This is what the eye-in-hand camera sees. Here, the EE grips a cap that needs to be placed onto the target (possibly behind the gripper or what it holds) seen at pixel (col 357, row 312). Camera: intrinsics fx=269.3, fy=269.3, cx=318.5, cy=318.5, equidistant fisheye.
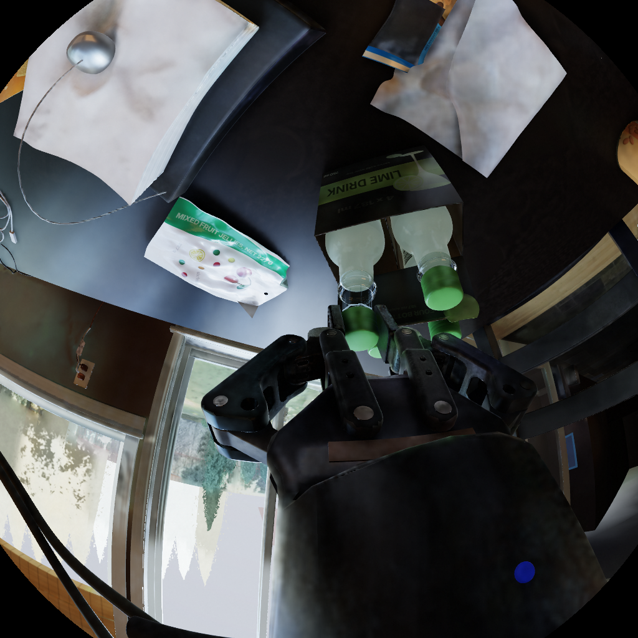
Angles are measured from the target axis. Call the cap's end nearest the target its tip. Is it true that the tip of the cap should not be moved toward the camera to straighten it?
No
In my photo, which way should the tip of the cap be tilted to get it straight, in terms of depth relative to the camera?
Toward the camera
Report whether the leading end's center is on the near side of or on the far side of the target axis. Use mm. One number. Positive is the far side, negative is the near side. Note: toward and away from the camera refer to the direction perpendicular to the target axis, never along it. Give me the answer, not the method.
0.0
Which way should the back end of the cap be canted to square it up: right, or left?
It should be canted left.
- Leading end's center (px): [356, 318]
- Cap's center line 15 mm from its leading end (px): [359, 337]
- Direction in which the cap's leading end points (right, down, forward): [-0.01, -0.79, 0.62]
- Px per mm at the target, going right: 1.5
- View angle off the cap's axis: 52°
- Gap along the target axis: 4.5 mm
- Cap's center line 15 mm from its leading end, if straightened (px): [357, 338]
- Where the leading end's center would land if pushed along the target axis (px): [356, 312]
